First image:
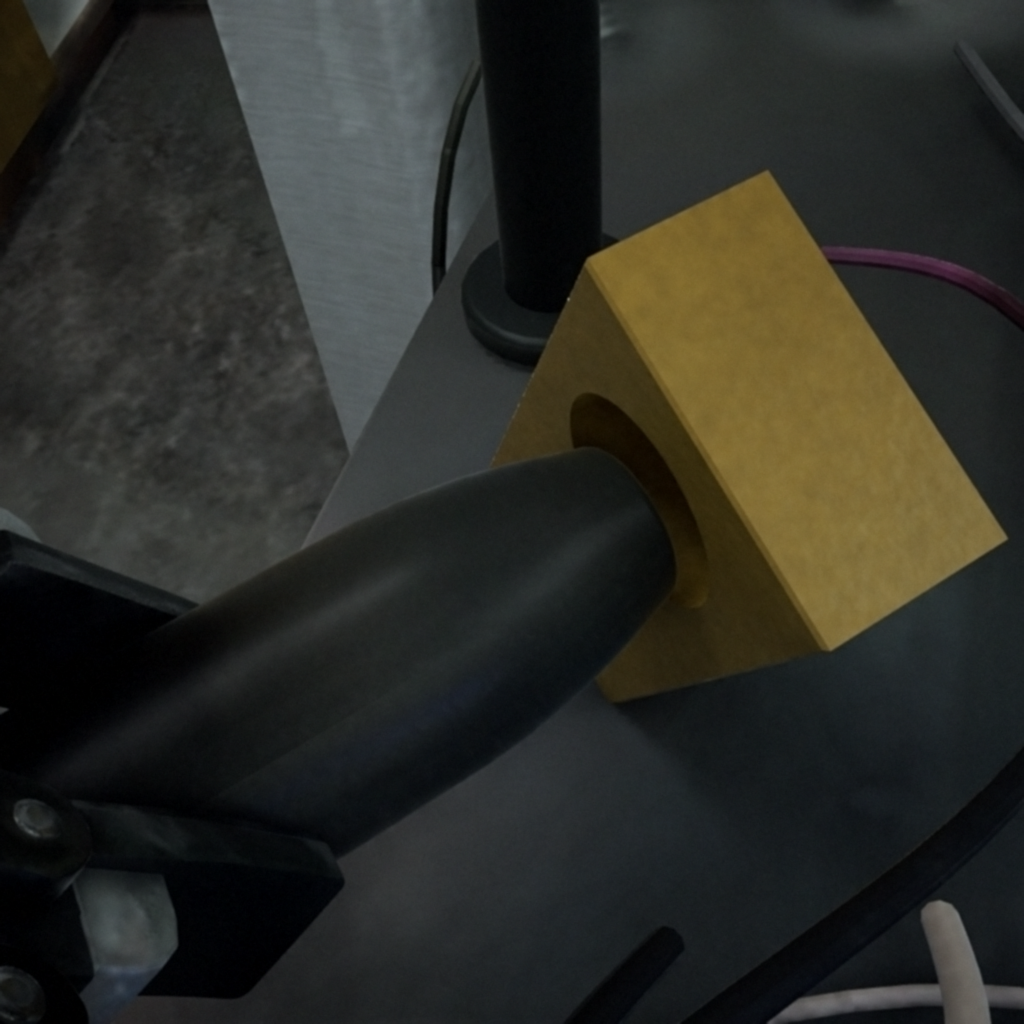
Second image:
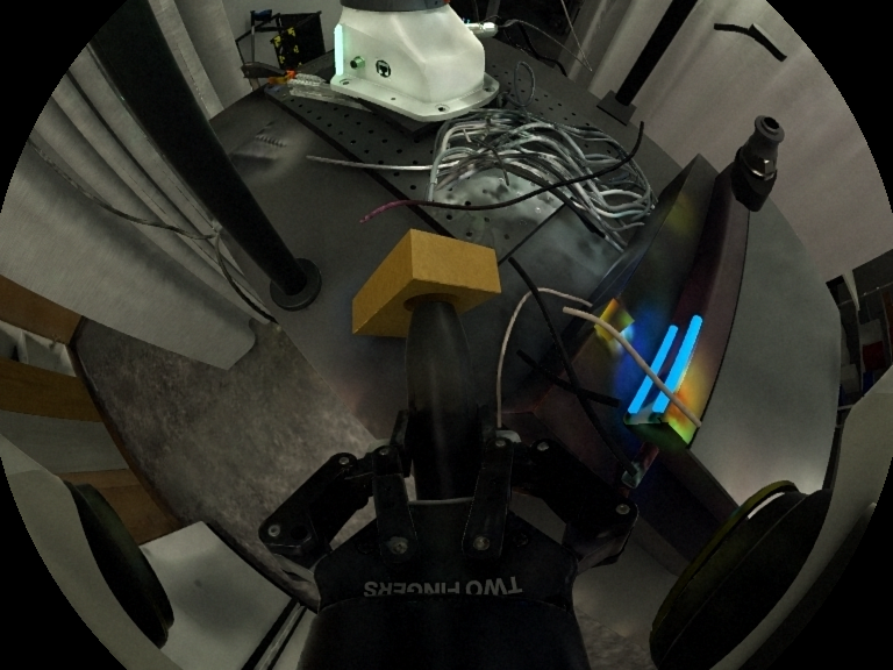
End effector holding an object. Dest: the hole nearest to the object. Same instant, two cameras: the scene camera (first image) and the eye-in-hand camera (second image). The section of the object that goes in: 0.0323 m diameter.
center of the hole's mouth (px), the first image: [635, 501]
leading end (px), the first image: [633, 517]
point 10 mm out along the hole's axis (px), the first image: [578, 533]
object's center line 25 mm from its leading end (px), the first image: [490, 601]
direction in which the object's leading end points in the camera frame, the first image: [0.84, -0.48, 0.24]
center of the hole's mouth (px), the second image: [432, 303]
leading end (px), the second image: [433, 306]
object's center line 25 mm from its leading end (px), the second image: [436, 347]
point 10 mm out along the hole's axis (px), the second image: [433, 319]
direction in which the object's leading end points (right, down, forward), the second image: [-0.09, -0.97, 0.22]
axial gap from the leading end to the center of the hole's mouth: 0.9 mm
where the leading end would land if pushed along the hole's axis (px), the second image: [433, 305]
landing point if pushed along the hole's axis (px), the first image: [637, 514]
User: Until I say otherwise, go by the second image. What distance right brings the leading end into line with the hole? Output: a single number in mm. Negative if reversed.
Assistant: -0.4
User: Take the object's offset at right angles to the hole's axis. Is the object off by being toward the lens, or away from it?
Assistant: Away from the lens, 2.5 mm.
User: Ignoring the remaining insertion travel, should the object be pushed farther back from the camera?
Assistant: No.
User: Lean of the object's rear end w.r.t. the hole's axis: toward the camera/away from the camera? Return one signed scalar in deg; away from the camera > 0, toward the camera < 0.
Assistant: 1
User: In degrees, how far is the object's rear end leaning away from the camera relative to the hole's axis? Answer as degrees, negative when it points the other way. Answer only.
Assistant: 1
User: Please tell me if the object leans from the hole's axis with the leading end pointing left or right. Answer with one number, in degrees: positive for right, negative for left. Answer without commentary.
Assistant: -1
